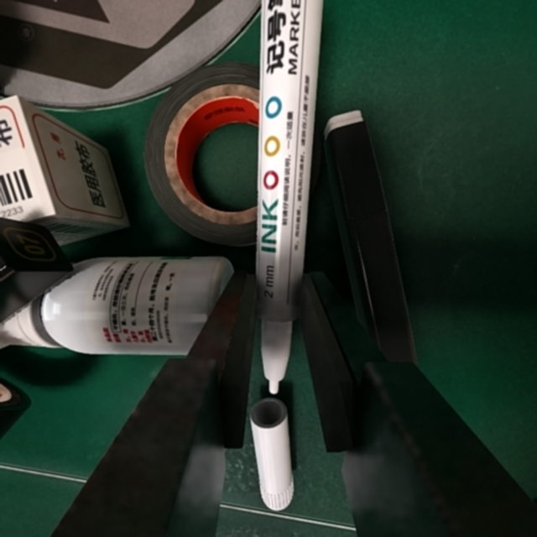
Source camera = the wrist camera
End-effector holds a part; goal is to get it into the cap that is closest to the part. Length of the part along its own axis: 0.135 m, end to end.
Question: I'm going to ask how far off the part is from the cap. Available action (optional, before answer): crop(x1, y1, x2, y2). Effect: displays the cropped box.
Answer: crop(170, 280, 340, 450)
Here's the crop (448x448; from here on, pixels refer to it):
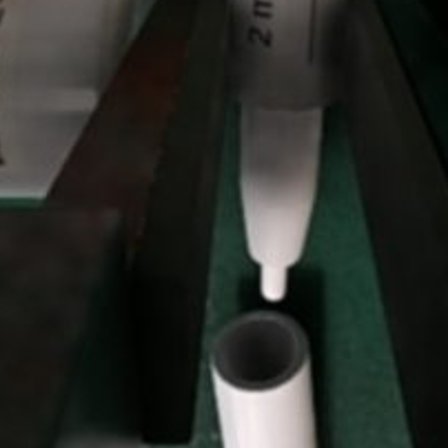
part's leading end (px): (273, 297)
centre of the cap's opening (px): (259, 347)
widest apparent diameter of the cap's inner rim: 75 px
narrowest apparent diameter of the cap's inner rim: 62 px
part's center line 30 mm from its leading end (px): (282, 101)
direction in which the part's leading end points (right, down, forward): [-0.03, 0.97, 0.25]
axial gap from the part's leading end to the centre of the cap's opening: 12.0 mm
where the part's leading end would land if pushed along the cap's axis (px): (280, 368)
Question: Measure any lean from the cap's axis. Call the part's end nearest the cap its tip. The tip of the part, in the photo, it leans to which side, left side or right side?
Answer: left
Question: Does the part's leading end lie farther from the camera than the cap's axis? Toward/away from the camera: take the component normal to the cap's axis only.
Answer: no
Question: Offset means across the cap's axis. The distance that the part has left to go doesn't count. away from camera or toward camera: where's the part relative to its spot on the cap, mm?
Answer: toward camera, 4.1 mm
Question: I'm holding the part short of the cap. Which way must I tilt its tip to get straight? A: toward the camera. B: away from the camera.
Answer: A
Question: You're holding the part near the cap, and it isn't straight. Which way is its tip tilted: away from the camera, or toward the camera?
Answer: away
